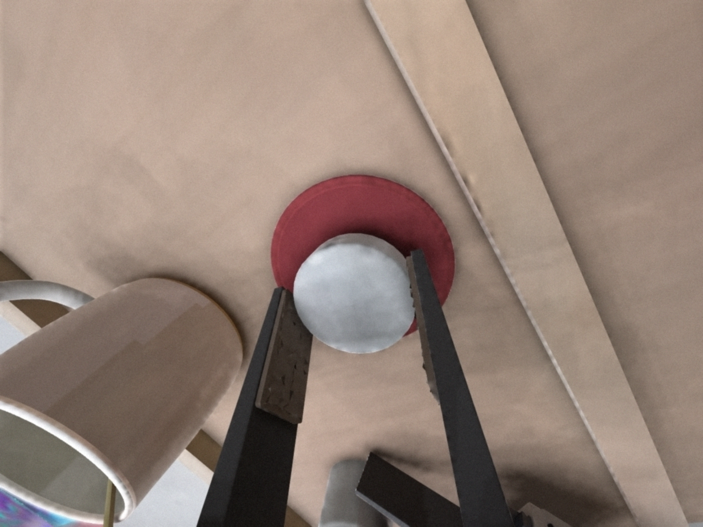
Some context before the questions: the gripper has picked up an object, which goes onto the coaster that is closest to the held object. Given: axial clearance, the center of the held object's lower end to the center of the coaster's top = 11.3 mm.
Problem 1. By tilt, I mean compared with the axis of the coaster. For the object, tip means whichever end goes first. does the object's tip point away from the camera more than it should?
yes

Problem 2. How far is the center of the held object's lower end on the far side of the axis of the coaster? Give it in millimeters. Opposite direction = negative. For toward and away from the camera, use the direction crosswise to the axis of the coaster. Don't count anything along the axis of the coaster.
1

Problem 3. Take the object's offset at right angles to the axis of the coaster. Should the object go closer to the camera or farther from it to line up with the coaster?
Closer
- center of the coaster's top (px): (357, 271)
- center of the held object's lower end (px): (358, 286)
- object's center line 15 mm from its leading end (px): (351, 303)
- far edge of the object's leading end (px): (344, 329)
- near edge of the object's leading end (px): (374, 235)
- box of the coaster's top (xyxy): [270, 174, 454, 343]
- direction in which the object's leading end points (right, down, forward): [0.19, -0.36, 0.91]
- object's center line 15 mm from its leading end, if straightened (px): (352, 305)
